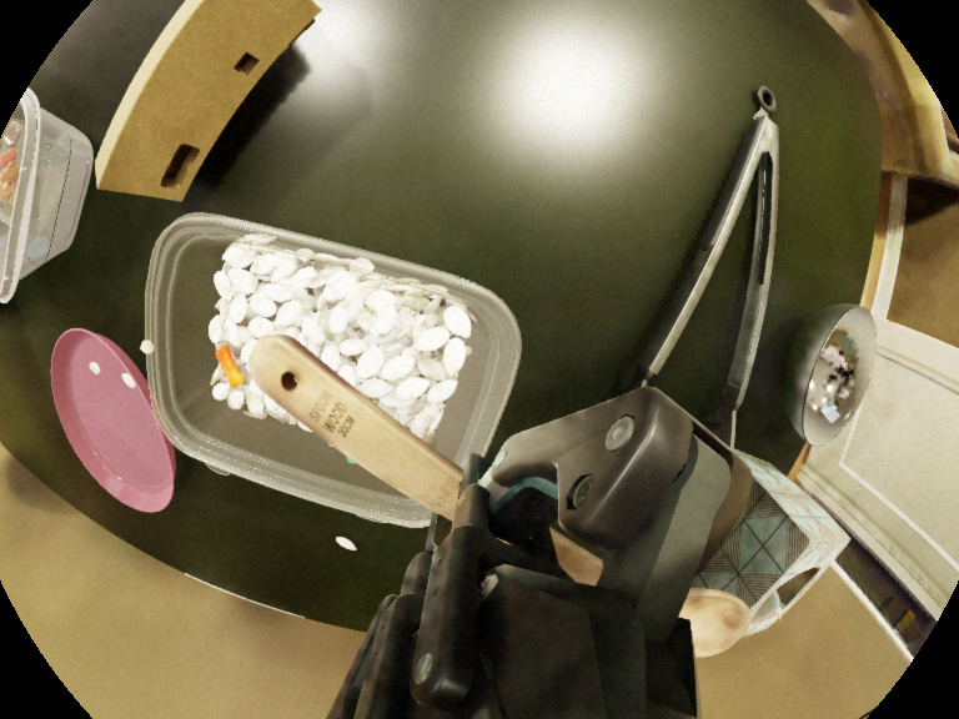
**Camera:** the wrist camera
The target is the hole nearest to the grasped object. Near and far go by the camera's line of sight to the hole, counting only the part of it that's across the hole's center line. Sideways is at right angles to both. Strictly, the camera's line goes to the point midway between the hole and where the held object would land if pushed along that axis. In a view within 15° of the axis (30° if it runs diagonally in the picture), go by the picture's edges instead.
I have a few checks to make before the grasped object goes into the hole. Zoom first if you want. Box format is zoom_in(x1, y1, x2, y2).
zoom_in(0, 0, 550, 550)
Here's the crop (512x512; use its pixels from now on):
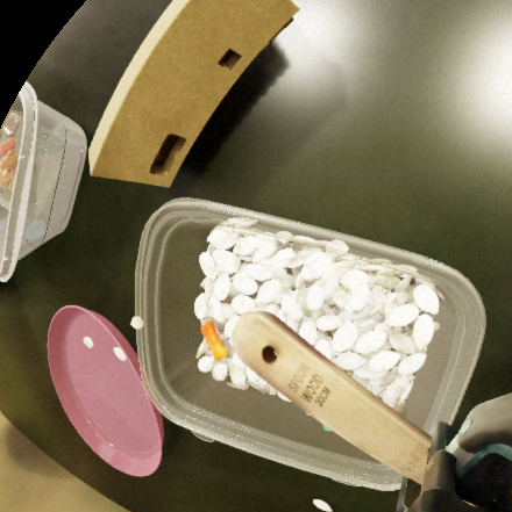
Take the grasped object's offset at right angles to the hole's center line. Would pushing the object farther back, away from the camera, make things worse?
Yes
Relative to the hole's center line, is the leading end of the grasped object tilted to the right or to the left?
left
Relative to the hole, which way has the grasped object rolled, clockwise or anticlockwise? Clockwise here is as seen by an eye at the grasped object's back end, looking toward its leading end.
clockwise
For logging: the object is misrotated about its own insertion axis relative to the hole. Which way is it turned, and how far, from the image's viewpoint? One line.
clockwise 9 degrees
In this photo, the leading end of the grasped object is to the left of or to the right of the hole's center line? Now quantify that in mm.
left, 5.9 mm
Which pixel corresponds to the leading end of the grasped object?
[240, 323]
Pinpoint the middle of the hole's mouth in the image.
[167, 155]
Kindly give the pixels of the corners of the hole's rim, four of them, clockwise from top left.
[168, 132], [187, 138], [166, 176], [147, 173]
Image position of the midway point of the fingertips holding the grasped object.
[442, 455]
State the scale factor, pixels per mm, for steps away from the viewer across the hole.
1.3
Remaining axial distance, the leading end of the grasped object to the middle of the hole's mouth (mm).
125.3 mm
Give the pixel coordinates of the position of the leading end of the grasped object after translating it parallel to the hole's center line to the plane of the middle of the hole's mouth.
[160, 164]
